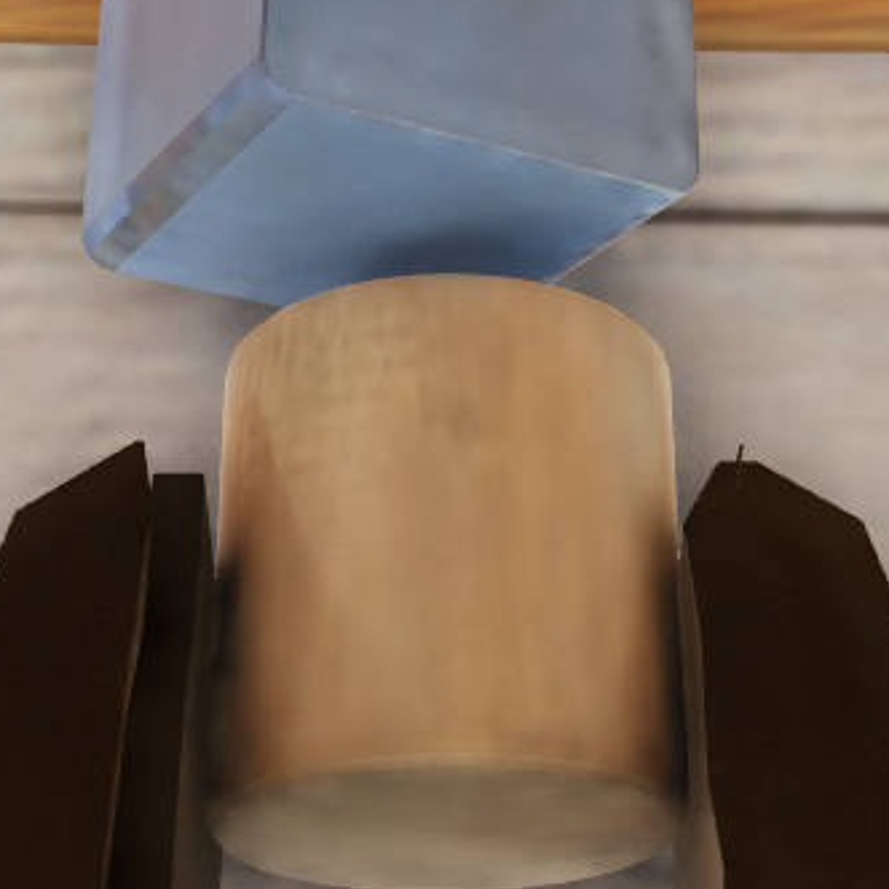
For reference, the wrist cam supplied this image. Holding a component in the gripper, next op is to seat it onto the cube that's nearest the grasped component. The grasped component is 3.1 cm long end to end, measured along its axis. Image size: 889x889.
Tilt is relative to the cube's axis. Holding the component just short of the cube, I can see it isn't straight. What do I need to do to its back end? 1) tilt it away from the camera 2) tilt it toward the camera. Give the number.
1
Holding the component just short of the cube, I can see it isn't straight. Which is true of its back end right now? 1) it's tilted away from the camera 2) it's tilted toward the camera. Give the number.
2
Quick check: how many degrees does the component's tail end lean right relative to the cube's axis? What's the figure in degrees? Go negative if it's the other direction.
+1
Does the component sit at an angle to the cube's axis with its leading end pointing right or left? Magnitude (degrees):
Left, 1°
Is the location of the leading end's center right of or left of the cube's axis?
Right
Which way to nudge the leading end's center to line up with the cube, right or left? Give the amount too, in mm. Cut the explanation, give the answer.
Left, 4.5 mm
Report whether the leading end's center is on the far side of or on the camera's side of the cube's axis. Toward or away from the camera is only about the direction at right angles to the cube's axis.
Far side
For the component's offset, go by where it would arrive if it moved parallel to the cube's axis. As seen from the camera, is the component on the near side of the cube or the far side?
far
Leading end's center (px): [448, 369]
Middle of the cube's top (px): [382, 233]
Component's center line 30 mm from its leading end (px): [448, 827]
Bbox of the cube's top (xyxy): [81, 88, 700, 348]
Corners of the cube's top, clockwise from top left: [81, 267], [265, 88], [700, 198], [474, 348]
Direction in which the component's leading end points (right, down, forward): [-0.02, -0.86, 0.50]
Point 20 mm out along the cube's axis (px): [373, 536]
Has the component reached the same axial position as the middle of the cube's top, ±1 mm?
No
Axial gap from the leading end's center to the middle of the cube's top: 6.3 mm
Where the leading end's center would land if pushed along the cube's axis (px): [450, 280]
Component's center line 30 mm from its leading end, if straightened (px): [441, 836]
